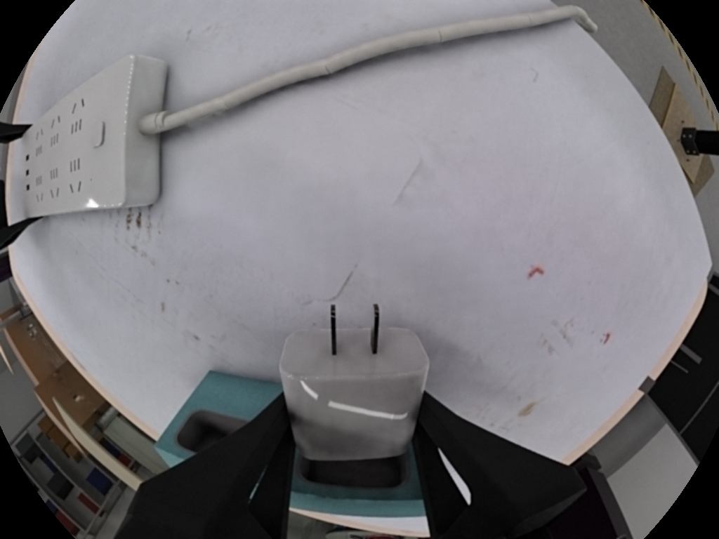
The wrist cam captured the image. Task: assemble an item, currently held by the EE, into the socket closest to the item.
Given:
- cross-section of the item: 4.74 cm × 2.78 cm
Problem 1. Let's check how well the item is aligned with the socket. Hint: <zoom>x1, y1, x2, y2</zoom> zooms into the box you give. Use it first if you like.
<zoom>280, 269, 550, 539</zoom>
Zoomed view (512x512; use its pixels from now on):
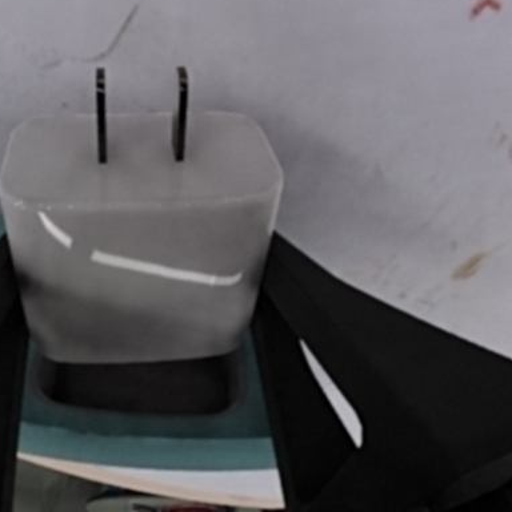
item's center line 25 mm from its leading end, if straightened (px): (136, 246)
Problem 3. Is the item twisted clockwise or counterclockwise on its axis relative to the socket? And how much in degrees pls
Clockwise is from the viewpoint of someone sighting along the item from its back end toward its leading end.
8.8° counterclockwise
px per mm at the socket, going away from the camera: 3.2
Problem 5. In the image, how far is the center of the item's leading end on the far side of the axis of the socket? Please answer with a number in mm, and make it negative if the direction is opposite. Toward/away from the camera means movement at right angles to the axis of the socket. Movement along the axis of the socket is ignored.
3
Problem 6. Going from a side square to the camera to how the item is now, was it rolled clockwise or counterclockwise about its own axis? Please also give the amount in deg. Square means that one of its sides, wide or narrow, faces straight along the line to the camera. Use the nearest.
4.1° counterclockwise
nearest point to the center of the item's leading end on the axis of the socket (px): (138, 325)
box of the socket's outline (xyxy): [30, 309, 240, 415]
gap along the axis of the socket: 18 mm
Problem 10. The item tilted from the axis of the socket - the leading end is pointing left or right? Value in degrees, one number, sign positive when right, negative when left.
-1.0
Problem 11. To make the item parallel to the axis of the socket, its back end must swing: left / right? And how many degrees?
1.0° left
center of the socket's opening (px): (139, 363)
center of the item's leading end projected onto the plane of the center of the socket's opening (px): (139, 355)
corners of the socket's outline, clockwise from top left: (54, 309), (235, 321), (240, 415), (30, 399)
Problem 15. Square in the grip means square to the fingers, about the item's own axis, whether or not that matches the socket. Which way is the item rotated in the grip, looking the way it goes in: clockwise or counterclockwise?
counterclockwise
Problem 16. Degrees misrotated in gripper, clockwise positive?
-1.7°
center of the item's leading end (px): (138, 317)
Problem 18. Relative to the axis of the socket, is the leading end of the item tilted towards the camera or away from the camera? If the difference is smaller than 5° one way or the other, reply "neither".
neither
